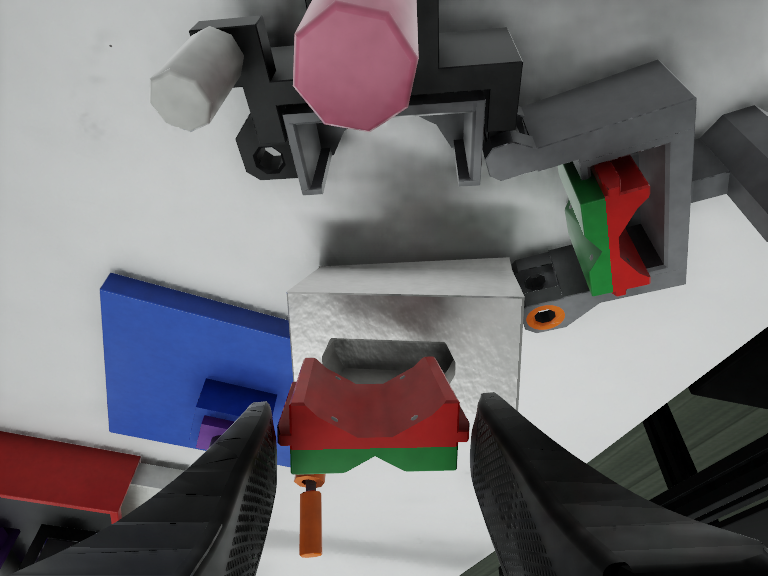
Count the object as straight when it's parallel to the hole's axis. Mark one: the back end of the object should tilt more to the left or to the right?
left
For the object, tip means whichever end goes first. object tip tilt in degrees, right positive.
-10
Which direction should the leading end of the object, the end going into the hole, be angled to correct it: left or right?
right
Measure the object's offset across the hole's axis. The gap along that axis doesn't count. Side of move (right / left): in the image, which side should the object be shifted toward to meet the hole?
Right
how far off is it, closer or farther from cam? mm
closer, 2.4 mm
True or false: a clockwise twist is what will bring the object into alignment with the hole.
False
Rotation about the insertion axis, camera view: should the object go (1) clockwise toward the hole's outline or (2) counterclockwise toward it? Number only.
2
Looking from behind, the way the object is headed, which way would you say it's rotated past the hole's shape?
Clockwise.
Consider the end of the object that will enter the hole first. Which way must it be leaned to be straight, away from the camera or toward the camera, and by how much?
Toward the camera, 9°
